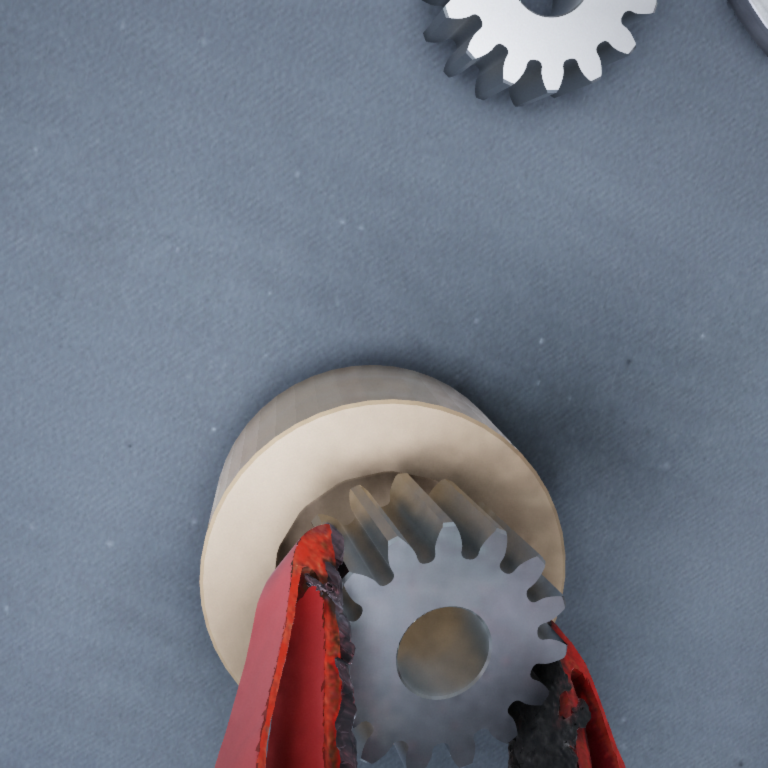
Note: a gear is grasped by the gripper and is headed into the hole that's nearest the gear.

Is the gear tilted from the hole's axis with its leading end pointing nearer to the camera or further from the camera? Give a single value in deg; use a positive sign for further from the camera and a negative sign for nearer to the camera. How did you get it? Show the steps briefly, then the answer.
Leading end at (399, 584)
20 mm back along its center line: (433, 636)
If it were straight, that would be at (414, 636)
The difference has a component of 6.7 px further from the camera
At about 5.73 px/mm, that's 6.7 / 5.73 = 1.2 mm
Its back end leans asin(1.2 / 20) = 3° that way, so its leading end points nearer to the camera
Answer: -3
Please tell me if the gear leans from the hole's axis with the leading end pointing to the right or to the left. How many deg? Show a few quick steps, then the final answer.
Leading end at (399, 584)
20 mm back along its center line: (433, 636)
If it were straight, that would be at (414, 636)
The difference has a component of 18.2 px to the right
At about 6.27 px/mm, that's 18.2 / 6.27 = 2.9 mm
Its back end leans asin(2.9 / 20) = 8° that way, so its leading end points to the left
Answer: Left, 8 deg
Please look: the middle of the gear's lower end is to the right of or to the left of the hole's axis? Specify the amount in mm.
Right, 2.0 mm
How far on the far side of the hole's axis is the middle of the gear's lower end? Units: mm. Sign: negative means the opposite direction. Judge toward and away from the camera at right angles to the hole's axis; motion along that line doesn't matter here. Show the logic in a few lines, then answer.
Leading end at (399, 584), hole at (386, 580)
Gap along the axis ≈ 10.0 mm
Pushed straight in, it lands at (392, 563)
Its miss has a component of 14.8 px nearer to the camera
Scale that way ≈ 4.86 px/mm
Offset = 14.8 / 4.86 = 3.0 mm
Answer: -3.0
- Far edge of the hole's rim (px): (415, 679)
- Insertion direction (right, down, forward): [-0.11, -0.19, 0.97]
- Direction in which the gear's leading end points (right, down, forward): [-0.26, -0.21, 0.94]
